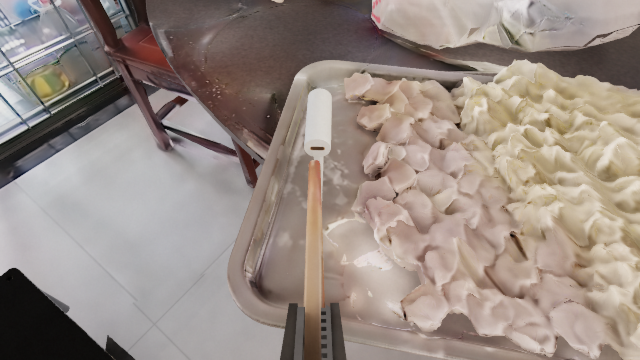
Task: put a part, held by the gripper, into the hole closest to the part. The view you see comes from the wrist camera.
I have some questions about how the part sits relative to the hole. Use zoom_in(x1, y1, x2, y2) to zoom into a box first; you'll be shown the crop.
zoom_in(260, 110, 360, 210)
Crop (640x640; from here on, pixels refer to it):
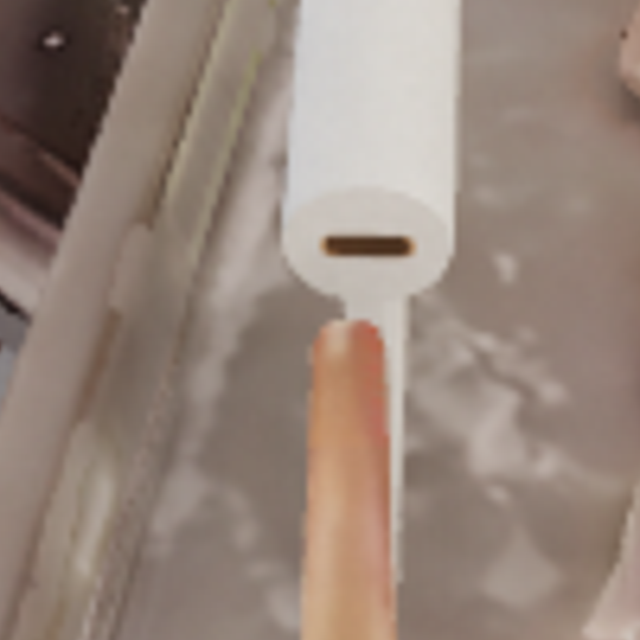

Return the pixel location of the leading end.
[349, 328]

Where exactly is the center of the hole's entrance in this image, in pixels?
[367, 246]

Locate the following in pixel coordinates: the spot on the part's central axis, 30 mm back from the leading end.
[349, 553]

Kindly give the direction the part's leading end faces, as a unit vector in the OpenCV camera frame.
[-0.01, -0.69, 0.72]

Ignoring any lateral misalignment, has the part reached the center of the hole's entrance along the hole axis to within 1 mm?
no

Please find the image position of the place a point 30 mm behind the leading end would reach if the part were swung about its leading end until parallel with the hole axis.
[336, 586]

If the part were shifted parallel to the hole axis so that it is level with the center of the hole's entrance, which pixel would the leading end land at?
[352, 270]

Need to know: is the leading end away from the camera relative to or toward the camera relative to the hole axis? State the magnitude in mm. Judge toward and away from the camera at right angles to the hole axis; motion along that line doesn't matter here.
away, 3.6 mm

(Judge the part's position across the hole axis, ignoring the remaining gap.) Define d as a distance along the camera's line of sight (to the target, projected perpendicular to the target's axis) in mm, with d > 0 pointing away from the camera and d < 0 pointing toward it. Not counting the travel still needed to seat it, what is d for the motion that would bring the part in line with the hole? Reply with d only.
-3.6

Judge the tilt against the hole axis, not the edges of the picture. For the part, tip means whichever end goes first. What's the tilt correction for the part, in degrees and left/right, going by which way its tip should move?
1.9° right

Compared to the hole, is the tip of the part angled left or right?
Left.

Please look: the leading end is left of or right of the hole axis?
left

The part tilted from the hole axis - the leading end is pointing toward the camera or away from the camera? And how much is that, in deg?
away, 8.9°

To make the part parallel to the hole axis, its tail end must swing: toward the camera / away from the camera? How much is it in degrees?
away, 8.9°
